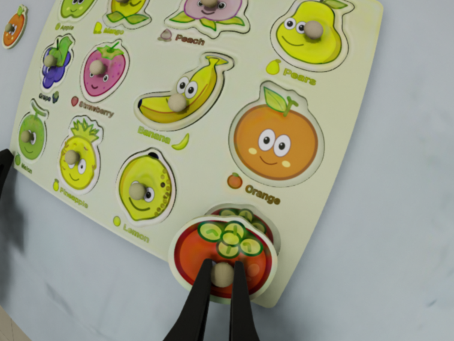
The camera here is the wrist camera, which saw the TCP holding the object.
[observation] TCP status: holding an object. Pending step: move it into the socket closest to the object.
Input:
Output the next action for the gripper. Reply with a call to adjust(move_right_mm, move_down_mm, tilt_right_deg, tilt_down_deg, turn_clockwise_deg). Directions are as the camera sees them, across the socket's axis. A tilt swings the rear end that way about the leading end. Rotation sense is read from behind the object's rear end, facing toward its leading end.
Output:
adjust(0.0, 2.1, -10, -2, 0)
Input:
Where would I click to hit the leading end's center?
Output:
(222, 259)
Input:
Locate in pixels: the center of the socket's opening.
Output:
(237, 241)
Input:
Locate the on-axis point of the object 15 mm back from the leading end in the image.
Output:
(220, 272)
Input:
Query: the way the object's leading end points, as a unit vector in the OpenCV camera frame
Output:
[0.10, -0.14, 0.99]
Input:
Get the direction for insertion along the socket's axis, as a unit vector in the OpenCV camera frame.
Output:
[0.28, -0.09, 0.96]
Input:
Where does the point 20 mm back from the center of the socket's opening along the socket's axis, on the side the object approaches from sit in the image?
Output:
(230, 251)
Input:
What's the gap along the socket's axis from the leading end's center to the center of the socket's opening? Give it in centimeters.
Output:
3.87 cm
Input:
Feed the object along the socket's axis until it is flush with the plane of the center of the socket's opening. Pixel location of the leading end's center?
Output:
(237, 238)
